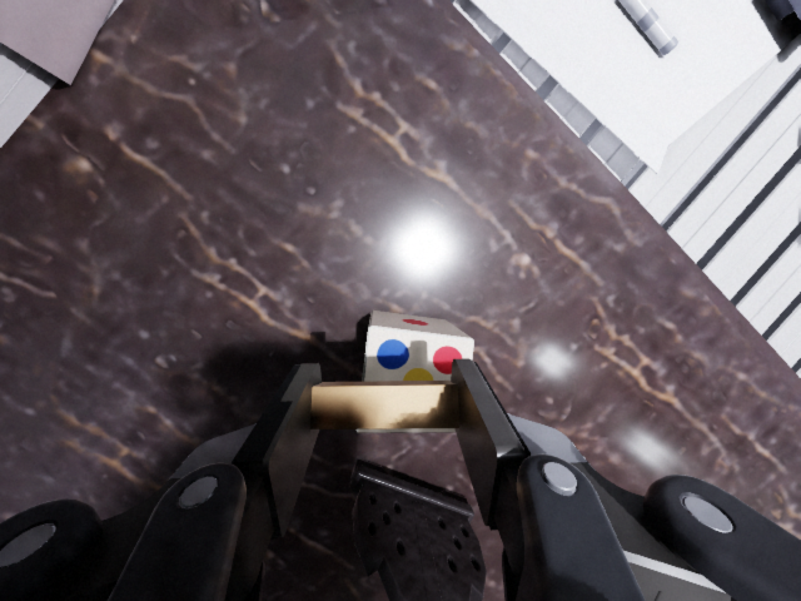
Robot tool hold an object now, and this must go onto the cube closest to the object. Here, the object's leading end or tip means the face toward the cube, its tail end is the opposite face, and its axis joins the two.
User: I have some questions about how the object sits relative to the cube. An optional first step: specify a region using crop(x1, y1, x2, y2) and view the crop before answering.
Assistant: crop(220, 190, 510, 480)
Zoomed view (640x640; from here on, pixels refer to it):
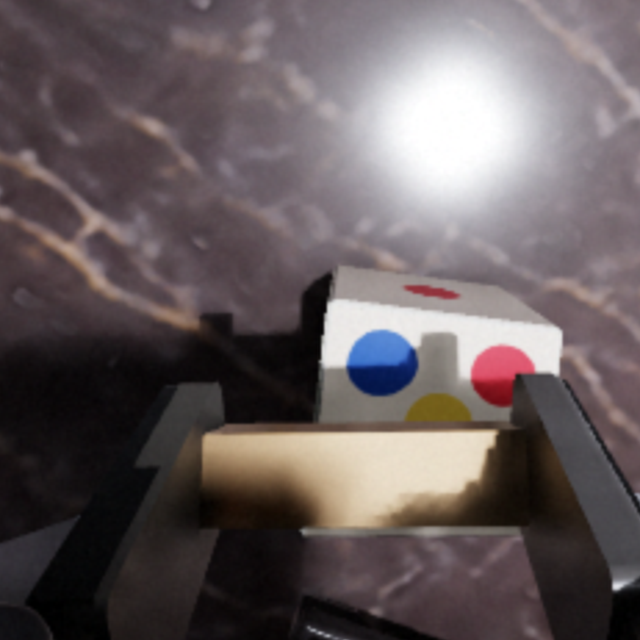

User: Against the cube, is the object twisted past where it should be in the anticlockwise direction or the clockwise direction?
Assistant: anticlockwise

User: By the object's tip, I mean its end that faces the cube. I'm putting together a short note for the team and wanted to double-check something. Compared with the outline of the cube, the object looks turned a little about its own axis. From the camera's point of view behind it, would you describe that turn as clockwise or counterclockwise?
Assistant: Counterclockwise

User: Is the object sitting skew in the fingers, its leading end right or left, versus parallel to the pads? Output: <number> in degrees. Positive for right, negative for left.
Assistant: -2.5

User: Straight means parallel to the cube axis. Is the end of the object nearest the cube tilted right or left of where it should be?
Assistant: left

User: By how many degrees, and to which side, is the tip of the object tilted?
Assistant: 3.7° to the left

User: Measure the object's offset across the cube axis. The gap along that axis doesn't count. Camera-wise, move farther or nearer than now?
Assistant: Farther

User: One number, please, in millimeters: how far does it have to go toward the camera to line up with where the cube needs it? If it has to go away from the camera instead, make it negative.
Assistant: -13.8 mm

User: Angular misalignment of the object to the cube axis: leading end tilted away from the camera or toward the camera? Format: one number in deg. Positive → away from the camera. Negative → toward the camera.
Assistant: 17.7

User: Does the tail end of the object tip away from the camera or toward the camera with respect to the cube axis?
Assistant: Toward
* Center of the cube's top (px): (433, 427)
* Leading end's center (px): (365, 463)
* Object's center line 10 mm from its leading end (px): (367, 474)
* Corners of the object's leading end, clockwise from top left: (217, 423), (506, 420), (510, 501), (212, 508)
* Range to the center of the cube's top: 13.7 cm
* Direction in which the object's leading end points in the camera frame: [-0.08, 0.21, 0.97]
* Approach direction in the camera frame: [-0.08, -0.10, 0.99]
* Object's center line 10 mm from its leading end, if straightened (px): (367, 496)
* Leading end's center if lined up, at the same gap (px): (465, 521)
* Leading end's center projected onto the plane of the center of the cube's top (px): (361, 383)
